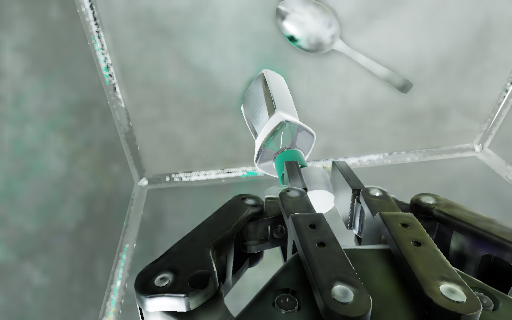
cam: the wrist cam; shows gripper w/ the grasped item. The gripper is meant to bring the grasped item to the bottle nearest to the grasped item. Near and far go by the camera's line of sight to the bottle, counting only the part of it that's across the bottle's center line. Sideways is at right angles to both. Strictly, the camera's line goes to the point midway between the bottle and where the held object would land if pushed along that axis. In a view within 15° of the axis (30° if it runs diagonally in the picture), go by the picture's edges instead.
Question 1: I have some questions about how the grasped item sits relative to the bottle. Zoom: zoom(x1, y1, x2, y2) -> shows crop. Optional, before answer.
zoom(260, 140, 360, 240)
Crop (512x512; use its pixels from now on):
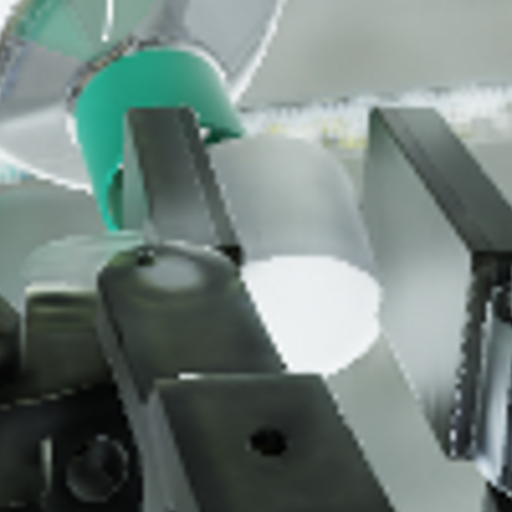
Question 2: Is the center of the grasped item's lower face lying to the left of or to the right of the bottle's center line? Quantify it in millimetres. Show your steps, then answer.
Leading end at [250, 205], bottle at [181, 190]
Gap along the axis ≈ 6.3 mm
Pushed straight on, it lands at [235, 171]
Its miss has a component of 57.3 px right
Scale that way ≈ 8.39 px/mm
Offset = 57.3 / 8.39 = 6.8 mm
Final answer: 6.8 mm right
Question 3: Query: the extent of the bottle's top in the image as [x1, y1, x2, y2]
[100, 124, 262, 252]
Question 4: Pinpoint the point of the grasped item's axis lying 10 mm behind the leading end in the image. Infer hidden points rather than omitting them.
[267, 270]
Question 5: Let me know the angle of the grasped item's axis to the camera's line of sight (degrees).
48
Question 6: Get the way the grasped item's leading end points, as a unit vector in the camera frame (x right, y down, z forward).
[-0.06, -0.68, 0.73]
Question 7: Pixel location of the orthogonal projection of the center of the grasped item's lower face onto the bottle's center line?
[194, 224]
